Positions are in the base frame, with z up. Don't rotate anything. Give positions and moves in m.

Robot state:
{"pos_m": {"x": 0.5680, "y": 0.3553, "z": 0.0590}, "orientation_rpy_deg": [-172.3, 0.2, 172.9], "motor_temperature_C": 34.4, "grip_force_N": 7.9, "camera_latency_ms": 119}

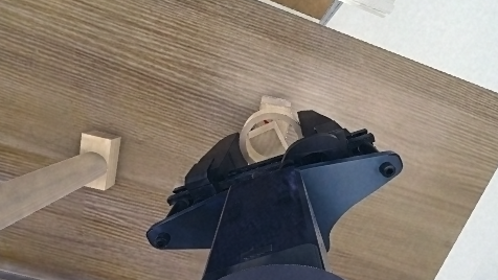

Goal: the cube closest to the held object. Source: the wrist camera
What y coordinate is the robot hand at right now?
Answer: 0.3553

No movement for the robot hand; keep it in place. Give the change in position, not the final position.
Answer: {"x": 0.0000, "y": 0.0000, "z": 0.0000}
